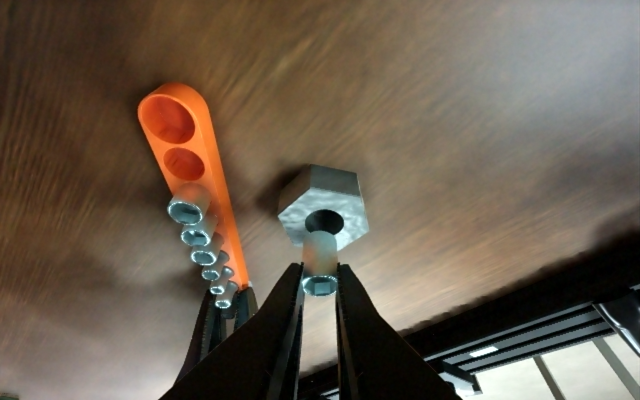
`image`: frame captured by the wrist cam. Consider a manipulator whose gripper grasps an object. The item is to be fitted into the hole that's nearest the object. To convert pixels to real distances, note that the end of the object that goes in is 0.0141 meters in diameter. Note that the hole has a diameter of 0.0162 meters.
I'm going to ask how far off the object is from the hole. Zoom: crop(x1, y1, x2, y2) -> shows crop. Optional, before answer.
crop(260, 200, 370, 310)
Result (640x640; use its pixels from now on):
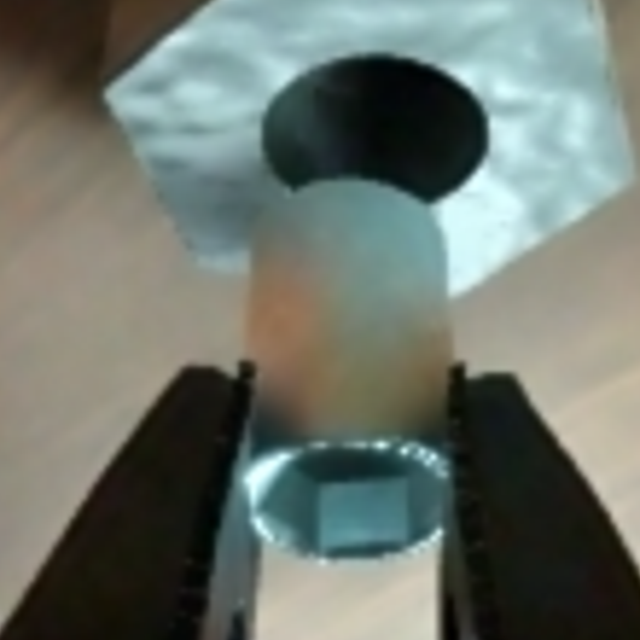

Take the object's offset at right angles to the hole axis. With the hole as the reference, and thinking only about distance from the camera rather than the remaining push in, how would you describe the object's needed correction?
Closer to the camera

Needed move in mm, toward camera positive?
5.7 mm
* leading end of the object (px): (348, 243)
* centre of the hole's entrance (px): (375, 138)
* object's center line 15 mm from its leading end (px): (347, 421)
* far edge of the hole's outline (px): (375, 216)
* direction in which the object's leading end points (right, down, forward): [0.00, -0.63, 0.78]
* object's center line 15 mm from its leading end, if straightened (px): (349, 424)
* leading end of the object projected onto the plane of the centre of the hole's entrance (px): (348, 194)
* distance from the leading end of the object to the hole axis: 6.0 mm
